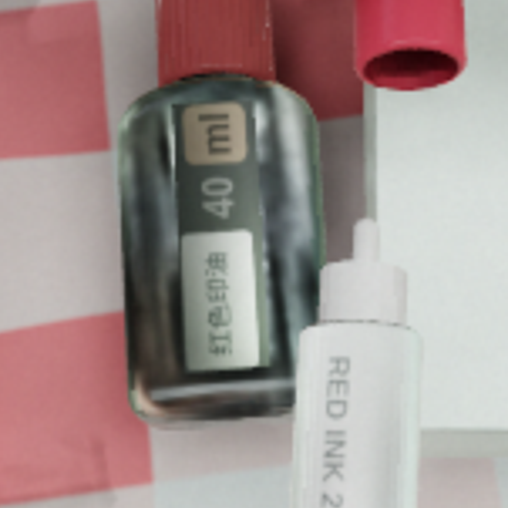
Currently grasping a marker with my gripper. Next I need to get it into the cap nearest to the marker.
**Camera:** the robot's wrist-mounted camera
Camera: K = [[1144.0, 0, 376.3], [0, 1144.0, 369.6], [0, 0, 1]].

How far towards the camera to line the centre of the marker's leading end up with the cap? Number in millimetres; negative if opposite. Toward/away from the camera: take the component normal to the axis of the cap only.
-0.4
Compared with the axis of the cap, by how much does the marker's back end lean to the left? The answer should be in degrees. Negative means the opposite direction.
4
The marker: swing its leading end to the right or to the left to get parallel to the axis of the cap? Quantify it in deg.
left, 4 degrees
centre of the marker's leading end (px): [367, 218]
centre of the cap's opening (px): [411, 70]
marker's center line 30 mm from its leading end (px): [355, 464]
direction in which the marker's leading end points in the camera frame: [0.05, -0.98, 0.19]
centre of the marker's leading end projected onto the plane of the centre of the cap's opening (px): [363, 70]
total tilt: 4 degrees
